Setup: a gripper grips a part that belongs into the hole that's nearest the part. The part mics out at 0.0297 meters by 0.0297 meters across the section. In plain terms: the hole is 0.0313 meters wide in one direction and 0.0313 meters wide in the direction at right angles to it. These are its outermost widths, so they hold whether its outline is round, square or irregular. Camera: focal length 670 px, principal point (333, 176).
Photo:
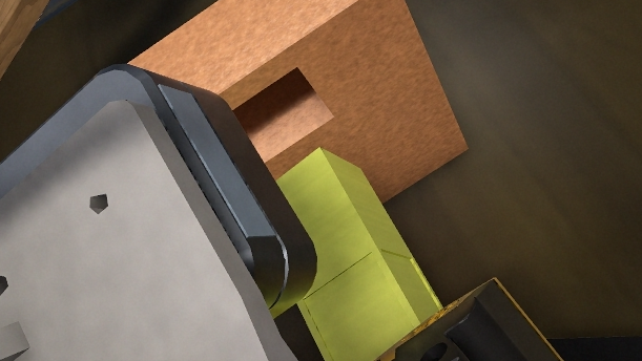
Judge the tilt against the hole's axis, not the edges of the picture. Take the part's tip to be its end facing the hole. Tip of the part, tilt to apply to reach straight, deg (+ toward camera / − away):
-8°
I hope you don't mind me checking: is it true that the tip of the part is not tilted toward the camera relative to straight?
No
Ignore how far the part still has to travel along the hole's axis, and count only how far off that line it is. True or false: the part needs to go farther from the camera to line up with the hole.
False
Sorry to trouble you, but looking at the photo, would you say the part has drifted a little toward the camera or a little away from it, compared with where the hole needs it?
away
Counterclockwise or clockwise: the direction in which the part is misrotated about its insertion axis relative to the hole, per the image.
counterclockwise
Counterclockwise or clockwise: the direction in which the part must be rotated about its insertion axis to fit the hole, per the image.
clockwise
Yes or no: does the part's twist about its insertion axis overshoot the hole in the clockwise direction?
No
